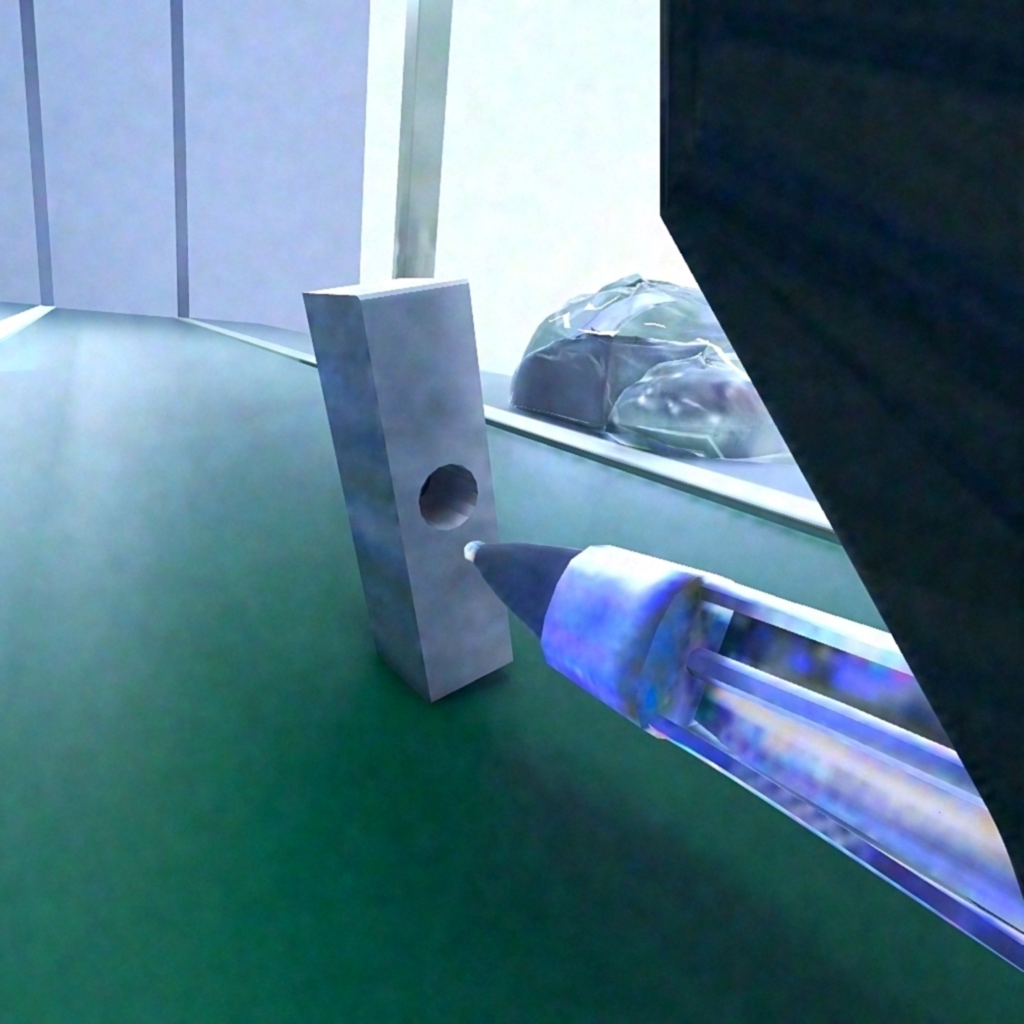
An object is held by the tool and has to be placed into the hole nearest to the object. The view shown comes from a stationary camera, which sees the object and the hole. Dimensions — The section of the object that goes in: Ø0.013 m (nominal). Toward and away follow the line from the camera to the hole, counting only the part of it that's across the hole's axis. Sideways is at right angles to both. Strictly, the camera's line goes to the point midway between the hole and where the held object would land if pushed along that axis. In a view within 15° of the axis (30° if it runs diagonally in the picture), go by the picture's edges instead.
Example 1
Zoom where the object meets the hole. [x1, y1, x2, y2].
[220, 360, 710, 850]
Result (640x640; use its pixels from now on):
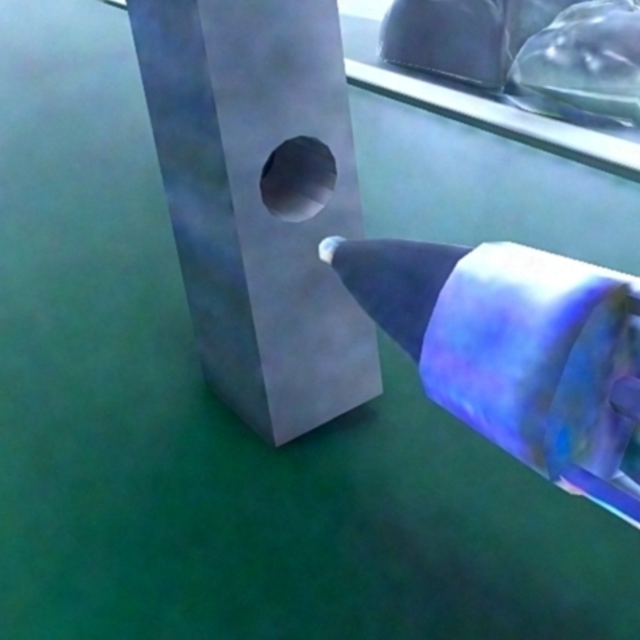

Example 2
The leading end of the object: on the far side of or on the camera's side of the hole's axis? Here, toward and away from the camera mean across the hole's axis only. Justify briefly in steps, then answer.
Leading end at [325, 247], hole at [299, 179]
Gap along the axis ≈ 20.3 mm
Pushed straight in, it lands at [256, 209]
Its miss has a component of 24.4 px towards the camera
Scale that way ≈ 5.22 px/mm
Offset = 24.4 / 5.22 = 4.7 mm
So: Camera's side

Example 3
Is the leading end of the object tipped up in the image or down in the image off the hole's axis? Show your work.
Leading end at [325, 247]
50 mm back along its center line: [610, 385]
If it were straight, that would be at [598, 399]
The difference has a component of 17.0 px up in the image
At about 10.1 px/mm, that's 17.0 / 10.1 = 1.7 mm
Its tail end leans asin(1.7 / 50) = 2° that way, so its leading end points down in the image
So: Down

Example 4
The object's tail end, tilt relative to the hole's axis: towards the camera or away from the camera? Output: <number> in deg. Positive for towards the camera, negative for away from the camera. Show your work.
If it were straight, the object would be seen about 38° from end-on
It's seen about 39° from end-on
Its tail end leans 39 - 38 = 1° away from the camera, so its leading end points towards the camera
So: -1

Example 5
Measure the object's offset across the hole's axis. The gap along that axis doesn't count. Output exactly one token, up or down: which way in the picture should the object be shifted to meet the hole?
up
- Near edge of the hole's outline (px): [265, 161]
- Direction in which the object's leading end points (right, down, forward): [-0.61, -0.23, 0.76]
